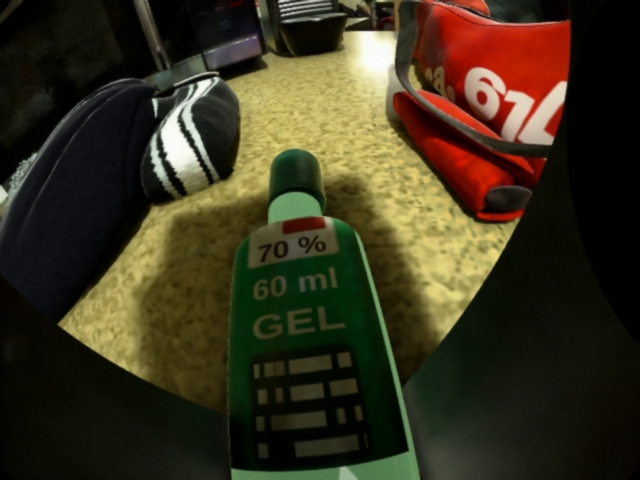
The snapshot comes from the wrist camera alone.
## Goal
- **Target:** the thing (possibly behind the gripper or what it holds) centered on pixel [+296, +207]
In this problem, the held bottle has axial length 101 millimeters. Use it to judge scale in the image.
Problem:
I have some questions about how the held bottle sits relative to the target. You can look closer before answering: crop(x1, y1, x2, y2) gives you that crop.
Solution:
crop(130, 110, 430, 410)
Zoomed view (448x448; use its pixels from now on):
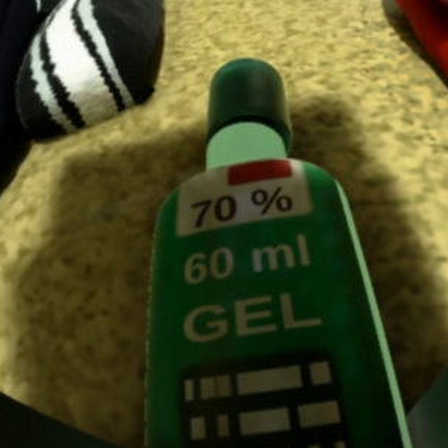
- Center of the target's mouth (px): (249, 145)
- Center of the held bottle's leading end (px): (245, 153)
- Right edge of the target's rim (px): (288, 143)
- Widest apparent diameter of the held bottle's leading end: 78 px
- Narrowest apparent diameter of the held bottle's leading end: 58 px
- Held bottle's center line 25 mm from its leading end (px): (253, 236)
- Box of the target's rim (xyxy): [209, 114, 288, 172]
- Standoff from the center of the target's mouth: 4.8 mm
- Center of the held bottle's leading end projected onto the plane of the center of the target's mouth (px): (245, 140)

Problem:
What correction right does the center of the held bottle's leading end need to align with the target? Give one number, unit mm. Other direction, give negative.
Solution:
0.9

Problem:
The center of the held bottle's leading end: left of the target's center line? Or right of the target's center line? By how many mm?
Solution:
0.9 mm left

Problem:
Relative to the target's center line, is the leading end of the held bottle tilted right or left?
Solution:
Left

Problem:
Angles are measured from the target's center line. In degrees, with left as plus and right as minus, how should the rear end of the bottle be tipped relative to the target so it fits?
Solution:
+2°

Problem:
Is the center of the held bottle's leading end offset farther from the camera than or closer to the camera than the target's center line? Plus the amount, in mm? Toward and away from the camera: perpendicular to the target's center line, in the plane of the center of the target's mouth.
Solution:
1.8 mm closer

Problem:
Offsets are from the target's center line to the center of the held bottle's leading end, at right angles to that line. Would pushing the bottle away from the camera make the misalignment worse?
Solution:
No

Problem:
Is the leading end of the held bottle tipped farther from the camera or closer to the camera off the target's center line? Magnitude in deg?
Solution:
3° farther
